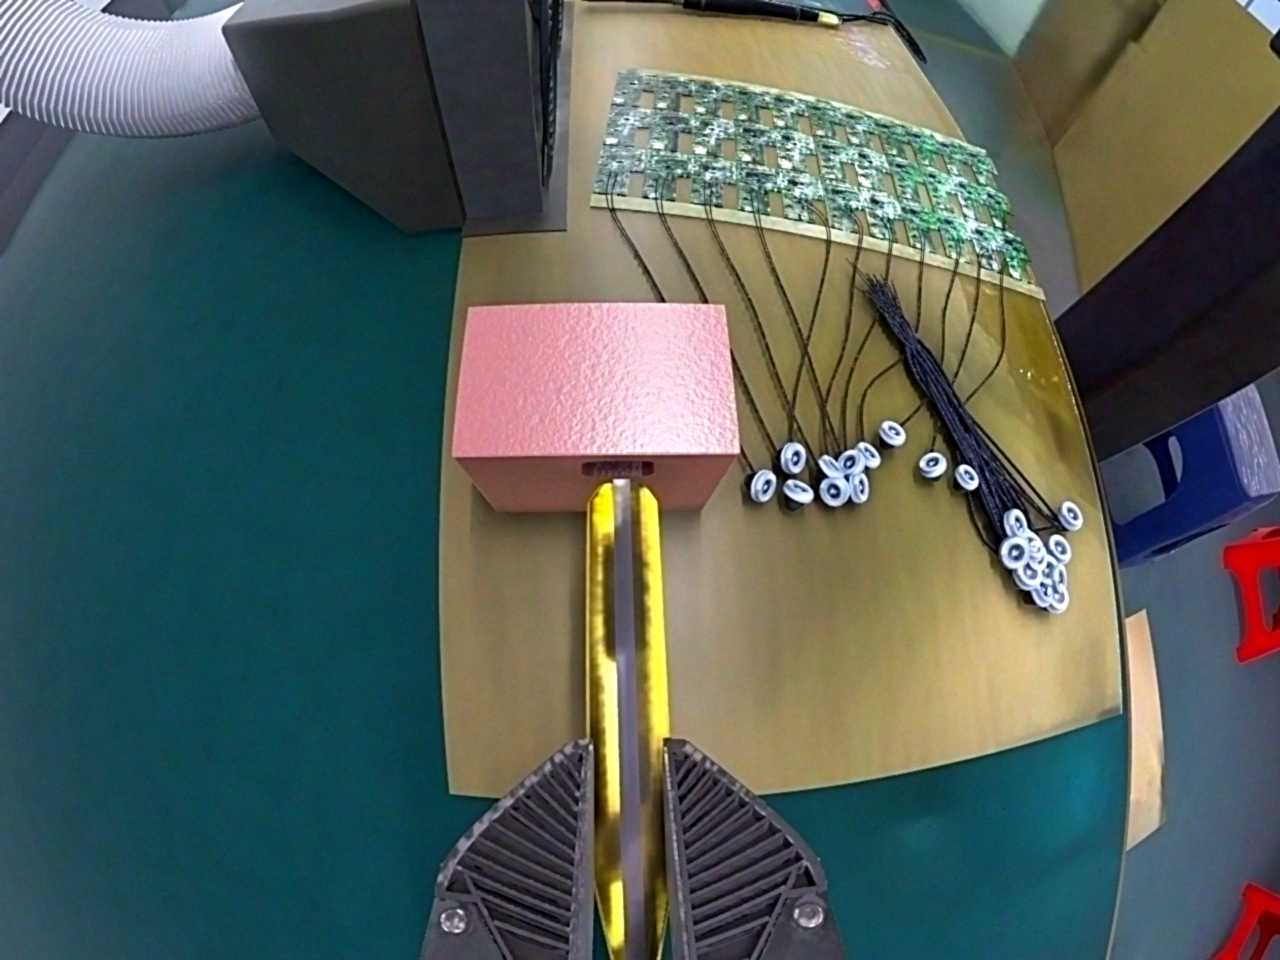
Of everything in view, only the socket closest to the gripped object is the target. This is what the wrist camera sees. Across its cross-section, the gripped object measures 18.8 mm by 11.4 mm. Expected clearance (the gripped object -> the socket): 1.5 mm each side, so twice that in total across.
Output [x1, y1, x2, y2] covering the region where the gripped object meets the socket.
[470, 380, 820, 730]
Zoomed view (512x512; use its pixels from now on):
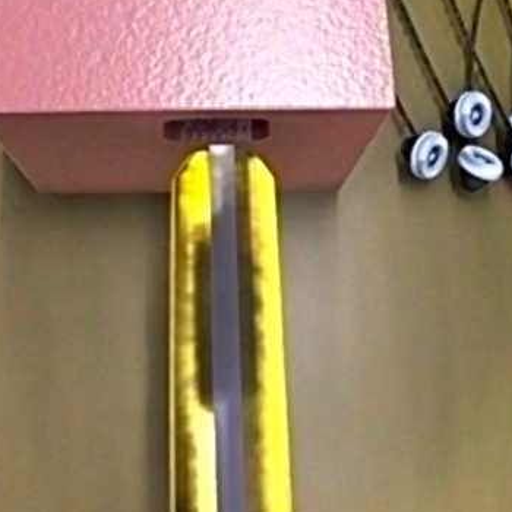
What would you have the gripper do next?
Tilt the gripped object's tail end 15° away from the viewer, pivoting on its leading end. Twist it 2° clockwise, as seen from its tail end. Shift the gripped object 5.0 mm away from the viewer. Then push it straight in.
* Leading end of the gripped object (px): [222, 161]
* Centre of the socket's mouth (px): [216, 130]
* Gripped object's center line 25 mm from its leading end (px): [225, 284]
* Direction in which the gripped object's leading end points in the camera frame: [-0.03, -0.85, 0.53]
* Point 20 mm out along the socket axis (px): [218, 229]
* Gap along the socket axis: 8.0 mm
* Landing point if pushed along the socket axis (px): [221, 121]
